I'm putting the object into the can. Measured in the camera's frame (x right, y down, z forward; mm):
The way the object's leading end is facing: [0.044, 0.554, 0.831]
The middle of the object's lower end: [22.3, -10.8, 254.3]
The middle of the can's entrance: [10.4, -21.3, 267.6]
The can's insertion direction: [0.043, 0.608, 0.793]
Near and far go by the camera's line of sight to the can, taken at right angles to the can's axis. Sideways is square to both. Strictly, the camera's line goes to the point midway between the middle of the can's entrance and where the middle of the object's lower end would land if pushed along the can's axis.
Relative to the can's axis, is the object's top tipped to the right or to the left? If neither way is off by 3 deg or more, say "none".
none

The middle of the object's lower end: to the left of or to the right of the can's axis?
Right

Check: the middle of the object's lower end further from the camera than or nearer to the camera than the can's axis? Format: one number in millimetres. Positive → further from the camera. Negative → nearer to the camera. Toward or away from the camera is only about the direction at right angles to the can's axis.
-15.9

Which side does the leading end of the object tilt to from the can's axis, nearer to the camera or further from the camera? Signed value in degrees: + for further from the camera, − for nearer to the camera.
4
